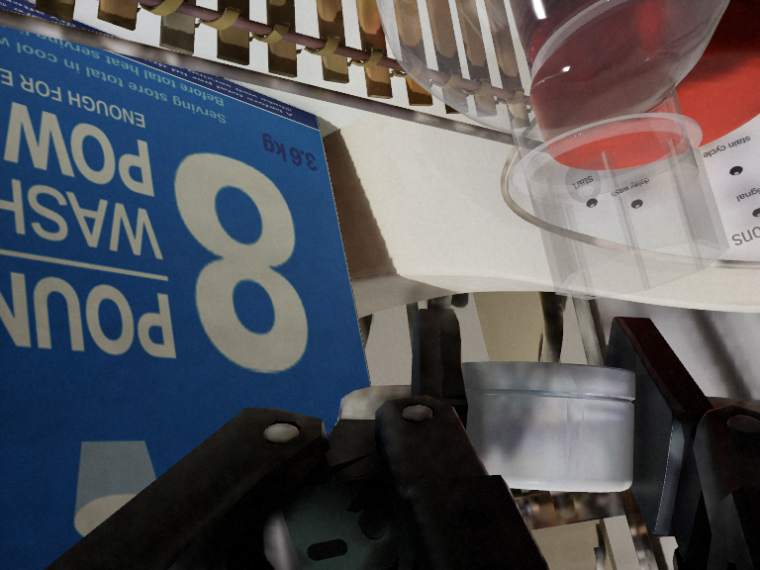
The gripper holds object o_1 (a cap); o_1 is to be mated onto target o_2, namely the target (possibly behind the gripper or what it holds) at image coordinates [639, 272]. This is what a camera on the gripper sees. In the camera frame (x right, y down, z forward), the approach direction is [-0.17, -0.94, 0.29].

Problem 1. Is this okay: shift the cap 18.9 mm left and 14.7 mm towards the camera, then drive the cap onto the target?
Not yet. That move goes the wrong way. Tilt the cap's rear end 15° right and 4° towards the camera, pivoting on its leading end. Move the cap 18.9 mm right and 14.7 mm towards the camera. Then push it straight on.
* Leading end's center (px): [541, 369]
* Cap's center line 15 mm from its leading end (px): [539, 458]
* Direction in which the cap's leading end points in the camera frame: [0.05, -0.99, 0.16]
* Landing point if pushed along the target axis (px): [529, 320]
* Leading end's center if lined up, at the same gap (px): [654, 326]
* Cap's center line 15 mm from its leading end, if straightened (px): [562, 456]
